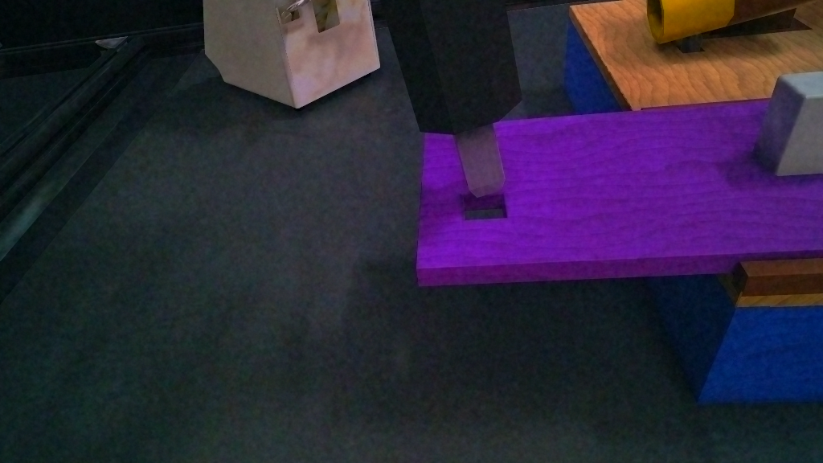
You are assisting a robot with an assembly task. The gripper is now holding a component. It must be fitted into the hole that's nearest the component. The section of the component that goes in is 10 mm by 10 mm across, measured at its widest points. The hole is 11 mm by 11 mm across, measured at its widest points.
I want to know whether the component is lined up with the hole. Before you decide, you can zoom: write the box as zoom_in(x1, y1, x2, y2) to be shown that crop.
zoom_in(350, 0, 570, 220)
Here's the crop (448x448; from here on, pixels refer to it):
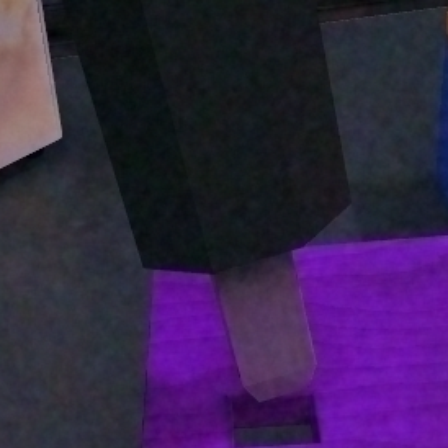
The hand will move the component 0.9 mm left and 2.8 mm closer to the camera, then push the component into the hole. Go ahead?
Not yet. Tilt the component's back end 10° right and 4° closer to the camera, pivoting on its leading end. Turn it 9° clockwise, as seen from its back end. Then make that move, and push it straight in.
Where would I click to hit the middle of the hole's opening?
x=273, y=416
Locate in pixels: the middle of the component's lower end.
x=278, y=383
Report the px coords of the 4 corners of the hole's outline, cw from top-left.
x=229, y=394, x=312, y=389, x=319, y=440, x=231, y=445
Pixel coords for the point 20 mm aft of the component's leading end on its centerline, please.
x=246, y=251
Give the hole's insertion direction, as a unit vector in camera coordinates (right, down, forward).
[0.11, 0.77, 0.63]
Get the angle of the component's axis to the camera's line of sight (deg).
59
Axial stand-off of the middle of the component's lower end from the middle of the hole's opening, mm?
3.5 mm
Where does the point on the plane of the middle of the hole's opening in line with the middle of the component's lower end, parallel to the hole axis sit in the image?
x=279, y=404
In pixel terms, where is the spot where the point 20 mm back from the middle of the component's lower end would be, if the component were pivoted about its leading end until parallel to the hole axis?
x=274, y=252
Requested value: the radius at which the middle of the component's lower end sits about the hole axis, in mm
2.9
